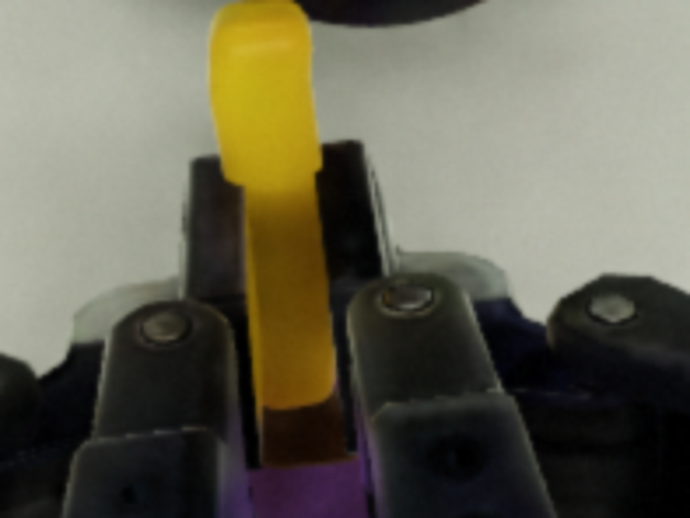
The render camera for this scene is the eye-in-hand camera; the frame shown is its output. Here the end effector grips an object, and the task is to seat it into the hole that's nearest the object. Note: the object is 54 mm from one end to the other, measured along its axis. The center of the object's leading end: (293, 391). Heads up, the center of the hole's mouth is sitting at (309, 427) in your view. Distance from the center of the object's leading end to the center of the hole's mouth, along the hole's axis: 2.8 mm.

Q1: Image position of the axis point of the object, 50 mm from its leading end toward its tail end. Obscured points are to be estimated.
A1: (258, 39)
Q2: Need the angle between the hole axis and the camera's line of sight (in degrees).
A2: 53°
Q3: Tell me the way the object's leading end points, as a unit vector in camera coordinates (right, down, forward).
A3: [0.07, 0.91, 0.42]
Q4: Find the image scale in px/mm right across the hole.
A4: 7.7
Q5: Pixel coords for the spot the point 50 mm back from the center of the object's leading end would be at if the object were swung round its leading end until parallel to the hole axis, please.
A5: (260, 39)
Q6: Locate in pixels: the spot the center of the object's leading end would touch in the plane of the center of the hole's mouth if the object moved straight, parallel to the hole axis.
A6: (294, 408)
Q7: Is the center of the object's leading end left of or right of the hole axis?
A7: left
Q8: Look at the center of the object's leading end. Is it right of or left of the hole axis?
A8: left
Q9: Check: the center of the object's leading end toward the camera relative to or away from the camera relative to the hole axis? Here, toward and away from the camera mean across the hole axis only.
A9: away
